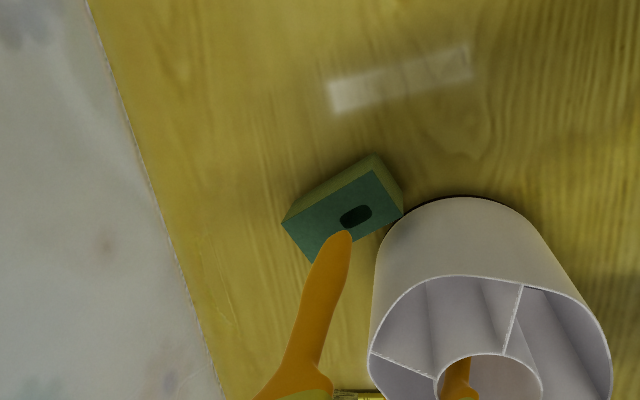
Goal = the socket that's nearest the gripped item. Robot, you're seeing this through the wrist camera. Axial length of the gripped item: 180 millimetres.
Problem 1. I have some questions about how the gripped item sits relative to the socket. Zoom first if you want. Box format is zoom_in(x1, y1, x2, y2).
zoom_in(260, 150, 440, 330)
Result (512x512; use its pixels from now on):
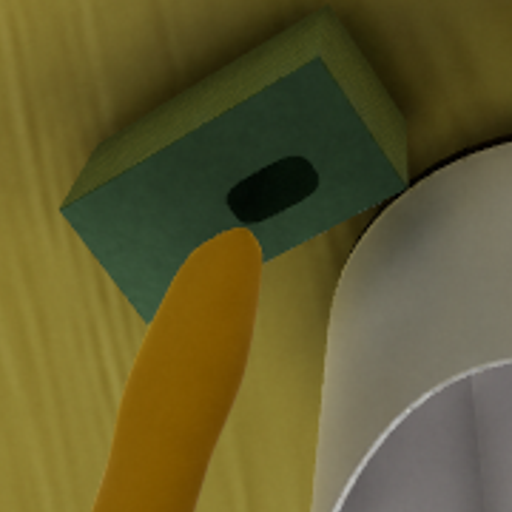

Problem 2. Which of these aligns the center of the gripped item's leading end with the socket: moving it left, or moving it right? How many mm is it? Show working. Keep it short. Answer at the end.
Leading end at (227, 242), socket at (272, 190)
Gap along the axis ≈ 29.7 mm
Pushed straight in, it lands at (244, 181)
Its miss has a component of 29.4 px left
Scale that way ≈ 4.4 px/mm
Offset = 29.4 / 4.4 = 6.7 mm
Answer: 6.7 mm right

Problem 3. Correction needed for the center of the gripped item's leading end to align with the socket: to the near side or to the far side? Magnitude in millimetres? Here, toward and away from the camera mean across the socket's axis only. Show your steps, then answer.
Leading end at (227, 242), socket at (272, 190)
Gap along the axis ≈ 29.7 mm
Pushed straight in, it lands at (244, 181)
Its miss has a component of 1.7 px to the near side
Scale that way ≈ 3.94 px/mm
Offset = 1.7 / 3.94 = 0.4 mm
Answer: 0.4 mm to the far side

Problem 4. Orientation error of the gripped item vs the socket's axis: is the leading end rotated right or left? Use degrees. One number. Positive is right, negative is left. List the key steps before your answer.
Leading end at (227, 242)
50 mm back along its center line: (180, 391)
If it were straight, that would be at (187, 384)
The difference has a component of 5.7 px left
At about 6.03 px/mm, that's 5.7 / 6.03 = 0.9 mm
Its rear end leans asin(0.9 / 50) = 1° that way, so its leading end points right
Answer: 1

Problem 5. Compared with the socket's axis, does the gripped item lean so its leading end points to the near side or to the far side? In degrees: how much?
2° to the near side
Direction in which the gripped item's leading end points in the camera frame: [0.20, -0.42, 0.89]
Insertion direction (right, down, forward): [0.18, -0.39, 0.90]
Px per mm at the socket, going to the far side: 3.9
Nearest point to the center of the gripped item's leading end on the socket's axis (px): (258, 252)
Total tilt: 2°
